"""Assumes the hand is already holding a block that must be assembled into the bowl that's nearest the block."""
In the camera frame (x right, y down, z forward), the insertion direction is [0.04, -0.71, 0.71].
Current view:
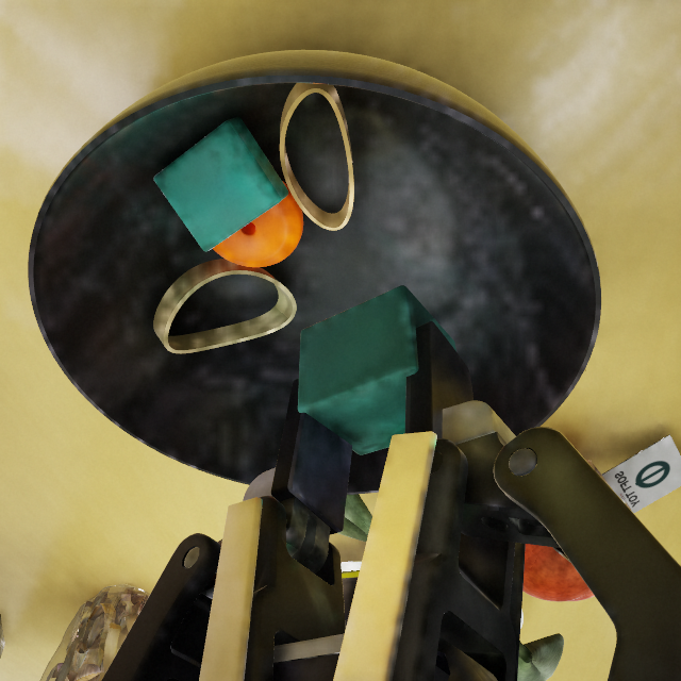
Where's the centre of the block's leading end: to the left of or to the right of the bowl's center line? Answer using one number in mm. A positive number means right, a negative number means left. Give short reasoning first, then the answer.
Leading end at [377, 334], bowl at [312, 350]
Gap along the axis ≈ 4.2 mm
Pushed straight in, it lands at [377, 324]
Its miss has a component of 63.9 px right
Scale that way ≈ 3.28 px/mm
Offset = 63.9 / 3.28 = 19.5 mm
Answer: +19.5
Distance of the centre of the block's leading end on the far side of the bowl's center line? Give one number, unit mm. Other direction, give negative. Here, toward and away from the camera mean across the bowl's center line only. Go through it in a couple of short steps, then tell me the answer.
Leading end at [377, 334], bowl at [312, 350]
Gap along the axis ≈ 4.2 mm
Pushed straight in, it lands at [377, 324]
Its miss has a component of 28.9 px to the near side
Scale that way ≈ 2.33 px/mm
Offset = 28.9 / 2.33 = 12.4 mm
Answer: -12.4
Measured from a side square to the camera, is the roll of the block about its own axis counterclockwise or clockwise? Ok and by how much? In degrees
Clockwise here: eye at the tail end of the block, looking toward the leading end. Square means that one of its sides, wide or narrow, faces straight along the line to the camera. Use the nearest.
counterclockwise, 33°
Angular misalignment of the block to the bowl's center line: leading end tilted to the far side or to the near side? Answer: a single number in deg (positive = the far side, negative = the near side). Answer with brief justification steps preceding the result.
Leading end at [377, 334]
20 mm back along its center line: [378, 392]
If it were straight, that would be at [378, 386]
The difference has a component of 6.5 px to the far side
At about 2.41 px/mm, that's 6.5 / 2.41 = 2.7 mm
Its tail end leans asin(2.7 / 20) = 8° that way, so its leading end points to the near side
Answer: -8
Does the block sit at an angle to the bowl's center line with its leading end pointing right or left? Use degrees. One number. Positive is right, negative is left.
-1
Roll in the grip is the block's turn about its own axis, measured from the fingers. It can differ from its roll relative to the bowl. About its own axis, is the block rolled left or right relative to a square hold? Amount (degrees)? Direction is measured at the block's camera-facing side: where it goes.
left, 1°
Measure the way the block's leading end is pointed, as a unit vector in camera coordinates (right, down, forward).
[0.03, -0.80, 0.60]
